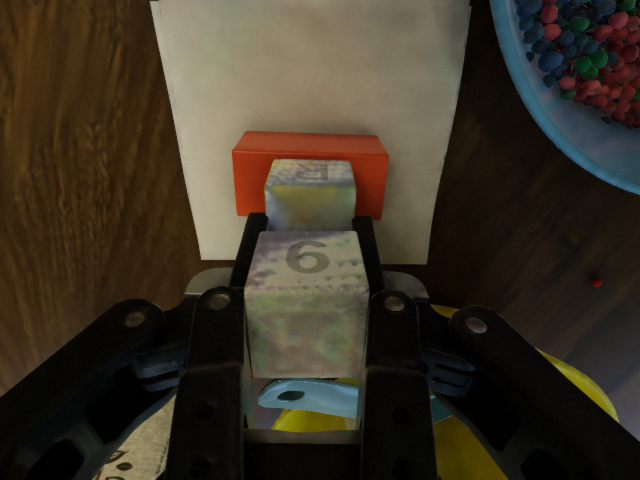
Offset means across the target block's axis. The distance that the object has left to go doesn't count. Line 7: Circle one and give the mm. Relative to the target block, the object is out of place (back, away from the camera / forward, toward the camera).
Back, away from the camera, 9 mm
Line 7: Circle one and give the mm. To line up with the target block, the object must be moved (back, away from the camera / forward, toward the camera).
Forward, toward the camera, 9 mm
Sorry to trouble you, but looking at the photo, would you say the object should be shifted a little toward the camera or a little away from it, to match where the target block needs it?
toward
